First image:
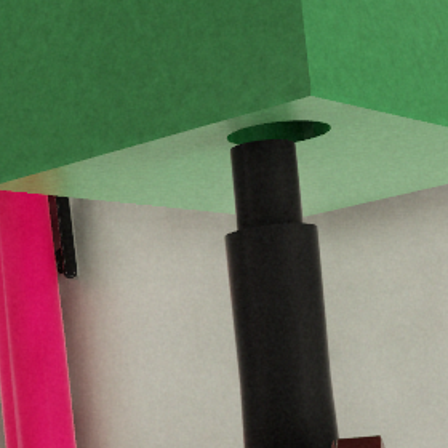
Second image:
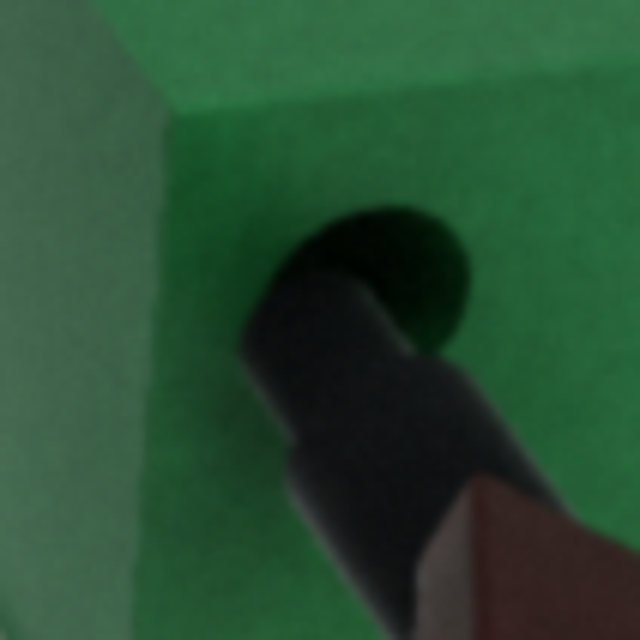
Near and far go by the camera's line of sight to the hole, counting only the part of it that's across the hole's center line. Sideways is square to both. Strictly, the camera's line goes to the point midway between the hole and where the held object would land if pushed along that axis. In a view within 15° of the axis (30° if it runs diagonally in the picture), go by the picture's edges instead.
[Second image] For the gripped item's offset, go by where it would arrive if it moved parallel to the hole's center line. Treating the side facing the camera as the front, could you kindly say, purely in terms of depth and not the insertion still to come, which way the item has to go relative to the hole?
Toward the back
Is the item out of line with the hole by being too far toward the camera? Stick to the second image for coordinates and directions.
Yes
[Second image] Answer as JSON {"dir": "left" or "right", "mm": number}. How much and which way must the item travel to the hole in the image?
{"dir": "right", "mm": 3}
